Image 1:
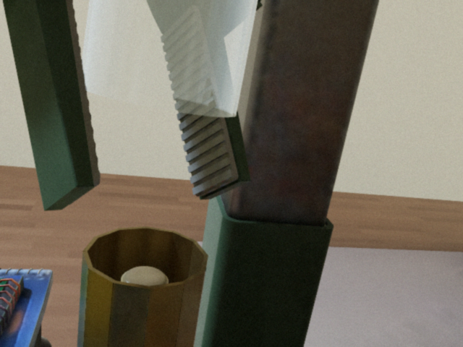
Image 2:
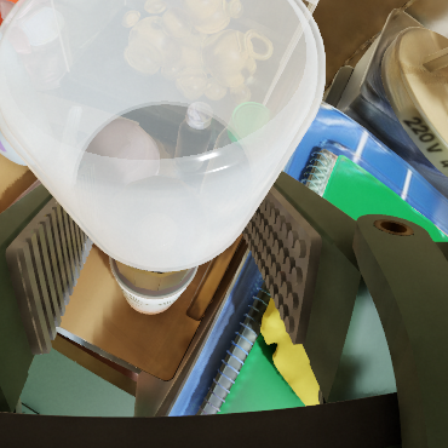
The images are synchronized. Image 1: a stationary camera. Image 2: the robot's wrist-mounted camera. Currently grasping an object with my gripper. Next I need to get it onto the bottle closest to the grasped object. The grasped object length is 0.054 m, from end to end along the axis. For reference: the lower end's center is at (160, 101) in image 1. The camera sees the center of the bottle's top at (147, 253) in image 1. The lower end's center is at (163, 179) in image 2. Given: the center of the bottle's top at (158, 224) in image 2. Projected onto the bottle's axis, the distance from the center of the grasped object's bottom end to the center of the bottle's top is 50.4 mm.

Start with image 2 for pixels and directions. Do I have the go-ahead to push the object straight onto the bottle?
No. Swing the object's upper end 4° right and 2° away from the camera, pivoting on its lower end. Shift the object 3 mm away from the camera. Then guide it straight on.
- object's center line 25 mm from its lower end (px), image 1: (173, 16)
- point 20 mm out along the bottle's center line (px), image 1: (153, 197)
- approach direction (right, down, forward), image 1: [-0.16, 0.94, 0.29]
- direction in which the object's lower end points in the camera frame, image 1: [-0.20, 0.95, 0.22]
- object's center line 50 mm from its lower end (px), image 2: (154, 43)
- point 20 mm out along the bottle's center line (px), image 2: (160, 206)
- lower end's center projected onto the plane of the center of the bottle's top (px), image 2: (156, 232)
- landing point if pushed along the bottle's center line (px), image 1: (144, 248)
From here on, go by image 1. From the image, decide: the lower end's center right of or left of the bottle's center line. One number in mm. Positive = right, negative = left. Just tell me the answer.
-1
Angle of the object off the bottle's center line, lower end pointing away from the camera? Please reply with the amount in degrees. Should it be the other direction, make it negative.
-4
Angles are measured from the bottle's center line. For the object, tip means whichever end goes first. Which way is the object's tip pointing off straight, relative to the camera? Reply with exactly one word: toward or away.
toward
